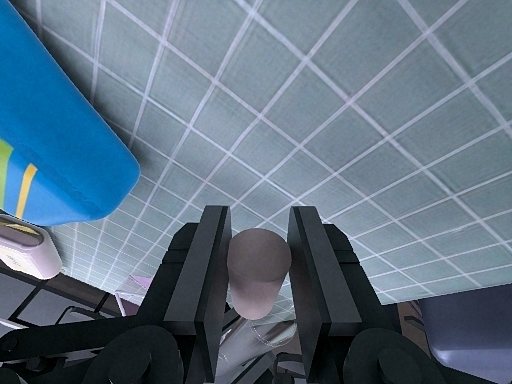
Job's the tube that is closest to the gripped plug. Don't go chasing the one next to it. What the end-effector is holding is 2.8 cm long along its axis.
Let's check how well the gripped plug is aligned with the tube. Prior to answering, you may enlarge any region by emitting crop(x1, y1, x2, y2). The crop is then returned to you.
crop(150, 234, 300, 384)
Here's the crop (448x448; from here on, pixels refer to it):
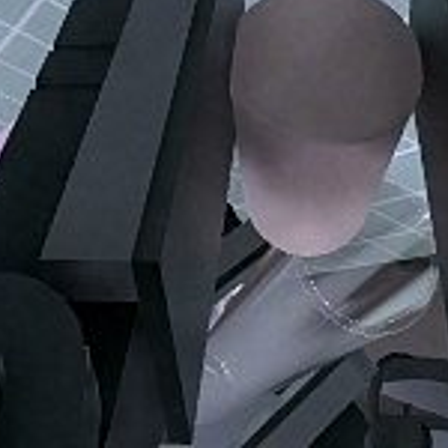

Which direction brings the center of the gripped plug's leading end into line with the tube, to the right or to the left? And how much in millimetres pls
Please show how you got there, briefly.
Leading end at (307, 192), tube at (369, 243)
Gap along the axis ≈ 3.7 mm
Pushed straight in, it lands at (300, 201)
Its miss has a component of 68.2 px to the left
Scale that way ≈ 7.73 px/mm
Offset = 68.2 / 7.73 = 8.8 mm
=> 8.8 mm right

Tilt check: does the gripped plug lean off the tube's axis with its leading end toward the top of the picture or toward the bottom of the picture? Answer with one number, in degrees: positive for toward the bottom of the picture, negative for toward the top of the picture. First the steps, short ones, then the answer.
Leading end at (307, 192)
20 mm back along its center line: (319, 97)
If it were straight, that would be at (349, 133)
The difference has a component of 35.9 px toward the top of the picture
At about 9.47 px/mm, that's 35.9 / 9.47 = 3.8 mm
Its rear end leans asin(3.8 / 20) = 11° that way, so its leading end points toward the bottom of the picture
=> 11

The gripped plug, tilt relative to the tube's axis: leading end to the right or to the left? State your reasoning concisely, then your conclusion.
Leading end at (307, 192)
20 mm back along its center line: (319, 97)
If it were straight, that would be at (349, 133)
The difference has a component of 27.5 px to the left
At about 9.4 px/mm, that's 27.5 / 9.4 = 2.9 mm
Its rear end leans asin(2.9 / 20) = 8° that way, so its leading end points to the right
=> right

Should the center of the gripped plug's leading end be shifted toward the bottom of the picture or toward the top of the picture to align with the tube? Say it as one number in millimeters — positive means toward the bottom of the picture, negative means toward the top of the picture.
4.4

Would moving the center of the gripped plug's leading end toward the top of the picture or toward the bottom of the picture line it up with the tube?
down

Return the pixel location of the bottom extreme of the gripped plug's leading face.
(307, 259)

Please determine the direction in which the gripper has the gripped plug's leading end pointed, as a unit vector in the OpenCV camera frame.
[-0.08, 0.78, 0.62]

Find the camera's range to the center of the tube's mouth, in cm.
10.0 cm

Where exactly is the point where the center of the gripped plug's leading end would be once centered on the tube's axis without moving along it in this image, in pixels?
(377, 235)

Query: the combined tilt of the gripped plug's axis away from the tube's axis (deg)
14
